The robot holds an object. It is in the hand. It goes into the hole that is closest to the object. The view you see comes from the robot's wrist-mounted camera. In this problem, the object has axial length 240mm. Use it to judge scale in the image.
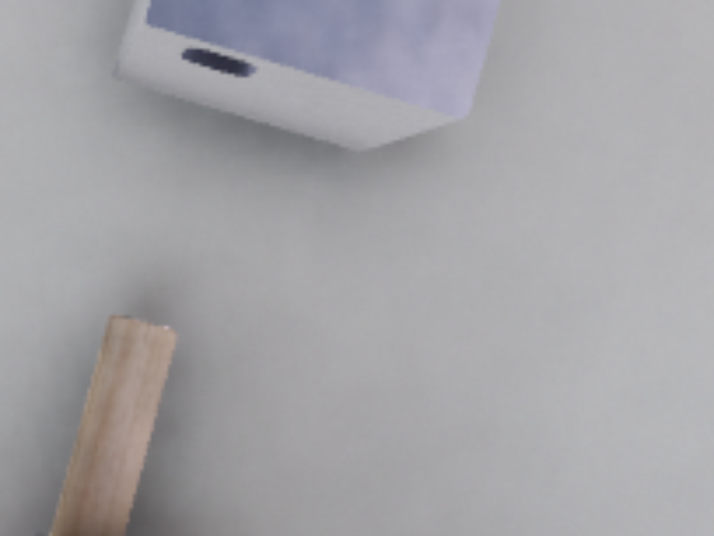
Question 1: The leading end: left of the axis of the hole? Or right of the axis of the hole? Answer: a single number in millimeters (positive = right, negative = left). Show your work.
Leading end at [143, 321], hole at [218, 62]
Gap along the axis ≈ 29.7 mm
Pushed straight in, it lands at [216, 67]
Its miss has a component of 0.7 px left
Scale that way ≈ 9.03 px/mm
Offset = 0.7 / 9.03 = 0.1 mm
=> -0.1
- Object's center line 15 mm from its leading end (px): [108, 451]
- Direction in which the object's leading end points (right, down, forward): [0.26, -0.96, 0.03]
